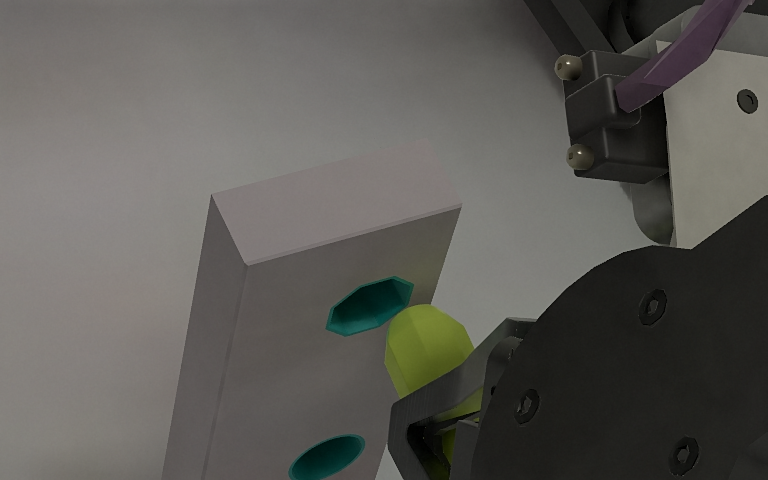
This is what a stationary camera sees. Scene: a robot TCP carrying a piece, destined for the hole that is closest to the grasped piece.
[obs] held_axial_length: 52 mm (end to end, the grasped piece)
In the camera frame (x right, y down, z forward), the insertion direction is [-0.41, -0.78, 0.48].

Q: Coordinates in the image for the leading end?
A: [414, 322]
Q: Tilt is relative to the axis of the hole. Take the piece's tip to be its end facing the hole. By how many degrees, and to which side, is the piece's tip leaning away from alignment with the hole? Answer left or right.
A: 2 degrees, right
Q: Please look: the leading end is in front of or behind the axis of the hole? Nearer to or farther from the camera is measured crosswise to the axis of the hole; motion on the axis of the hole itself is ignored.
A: Behind
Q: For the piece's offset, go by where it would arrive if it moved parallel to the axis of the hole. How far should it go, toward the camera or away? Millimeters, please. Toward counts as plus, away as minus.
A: +8 mm
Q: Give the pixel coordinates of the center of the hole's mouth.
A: [369, 306]
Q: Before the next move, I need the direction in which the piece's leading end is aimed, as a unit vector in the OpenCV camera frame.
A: [-0.32, -0.70, 0.64]
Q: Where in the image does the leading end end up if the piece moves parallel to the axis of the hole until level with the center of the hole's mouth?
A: [405, 306]
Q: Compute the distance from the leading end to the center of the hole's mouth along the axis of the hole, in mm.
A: 5 mm
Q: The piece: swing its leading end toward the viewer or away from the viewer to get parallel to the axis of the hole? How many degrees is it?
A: Toward, 11 deg
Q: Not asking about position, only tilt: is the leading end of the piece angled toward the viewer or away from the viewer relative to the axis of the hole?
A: Away
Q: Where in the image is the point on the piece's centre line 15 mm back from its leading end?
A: [436, 370]
